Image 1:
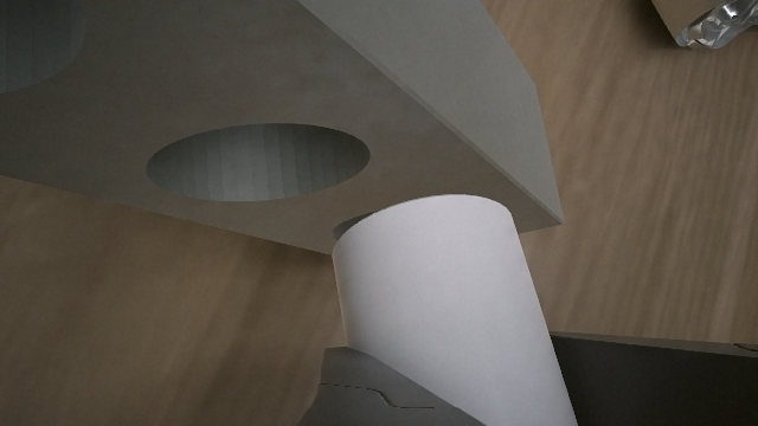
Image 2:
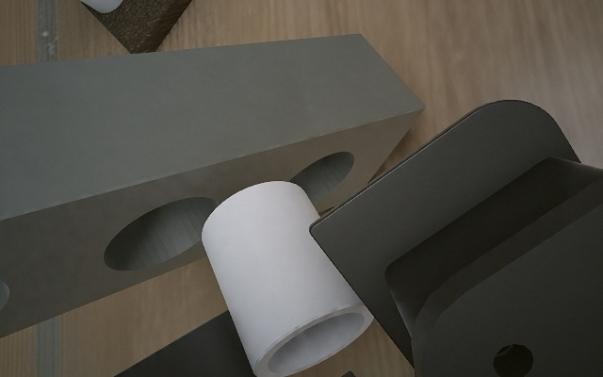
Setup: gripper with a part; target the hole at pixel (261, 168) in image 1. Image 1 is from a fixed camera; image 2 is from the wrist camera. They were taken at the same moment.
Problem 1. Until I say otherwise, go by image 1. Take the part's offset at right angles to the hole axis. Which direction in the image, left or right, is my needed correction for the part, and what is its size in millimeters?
Left, 27.2 mm
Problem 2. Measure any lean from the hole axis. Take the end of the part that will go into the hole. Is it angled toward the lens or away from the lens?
Away from the lens
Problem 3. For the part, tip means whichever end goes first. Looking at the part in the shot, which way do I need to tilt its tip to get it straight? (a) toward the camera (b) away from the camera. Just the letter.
a
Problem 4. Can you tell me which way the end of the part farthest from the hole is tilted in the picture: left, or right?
Right
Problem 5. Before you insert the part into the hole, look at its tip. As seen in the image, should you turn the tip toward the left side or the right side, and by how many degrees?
The right side, 3 degrees
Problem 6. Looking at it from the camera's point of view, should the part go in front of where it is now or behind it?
front
